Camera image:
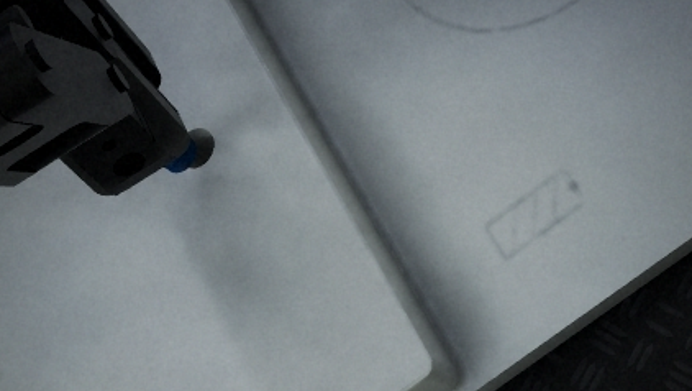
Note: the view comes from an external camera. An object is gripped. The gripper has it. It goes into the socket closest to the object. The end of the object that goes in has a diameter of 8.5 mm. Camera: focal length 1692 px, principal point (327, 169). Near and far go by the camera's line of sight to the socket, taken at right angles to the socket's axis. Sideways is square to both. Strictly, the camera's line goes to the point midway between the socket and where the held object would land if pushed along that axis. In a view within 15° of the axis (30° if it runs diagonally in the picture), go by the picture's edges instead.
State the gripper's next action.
Tilt the object's tail end 4° down in the image, pivoting on its leading end. Move the object 0.3 cm up in the image and 0.3 cm away from the camera. Then slide it straight in.
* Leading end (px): (181, 155)
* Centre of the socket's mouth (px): (195, 148)
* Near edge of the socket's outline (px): (210, 156)
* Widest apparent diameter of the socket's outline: 42 px
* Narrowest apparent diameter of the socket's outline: 33 px
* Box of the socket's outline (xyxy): [178, 128, 213, 167]
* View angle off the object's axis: 41°
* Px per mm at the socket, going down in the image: 4.6
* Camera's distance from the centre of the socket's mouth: 36.7 cm
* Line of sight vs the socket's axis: 38°
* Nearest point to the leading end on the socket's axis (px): (178, 137)
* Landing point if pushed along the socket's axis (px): (198, 165)
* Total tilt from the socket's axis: 4°
